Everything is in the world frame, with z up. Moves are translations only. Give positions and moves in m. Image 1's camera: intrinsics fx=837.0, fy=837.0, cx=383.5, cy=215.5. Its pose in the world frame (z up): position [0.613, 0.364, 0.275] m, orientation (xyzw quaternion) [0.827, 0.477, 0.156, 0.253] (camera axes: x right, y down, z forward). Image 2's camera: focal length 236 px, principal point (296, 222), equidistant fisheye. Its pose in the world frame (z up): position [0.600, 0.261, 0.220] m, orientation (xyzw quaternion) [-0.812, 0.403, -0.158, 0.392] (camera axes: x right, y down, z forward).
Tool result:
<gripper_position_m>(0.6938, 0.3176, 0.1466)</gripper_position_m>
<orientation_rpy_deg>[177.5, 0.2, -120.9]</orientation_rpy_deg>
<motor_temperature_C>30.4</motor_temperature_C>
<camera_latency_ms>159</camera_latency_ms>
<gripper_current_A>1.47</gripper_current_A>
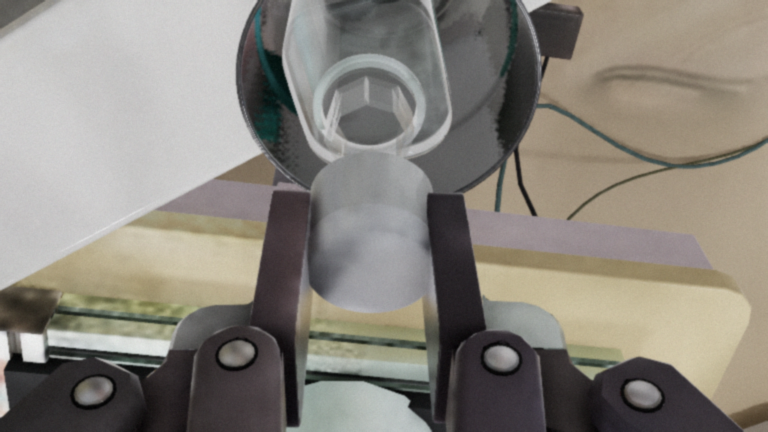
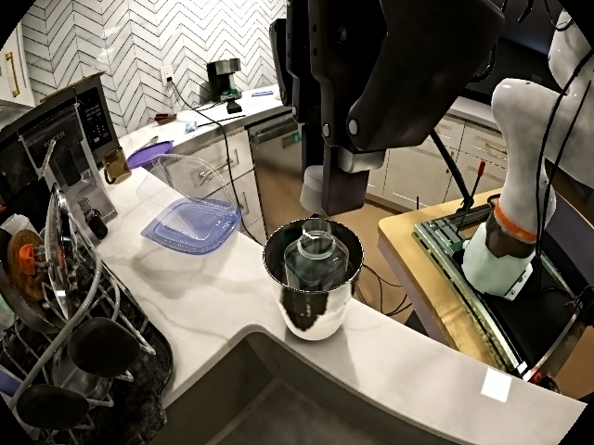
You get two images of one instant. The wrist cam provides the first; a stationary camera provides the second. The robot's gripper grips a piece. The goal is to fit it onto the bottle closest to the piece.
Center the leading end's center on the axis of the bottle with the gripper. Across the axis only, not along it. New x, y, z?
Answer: (0.6912, 0.3187, 0.1466)
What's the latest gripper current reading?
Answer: 1.47 A
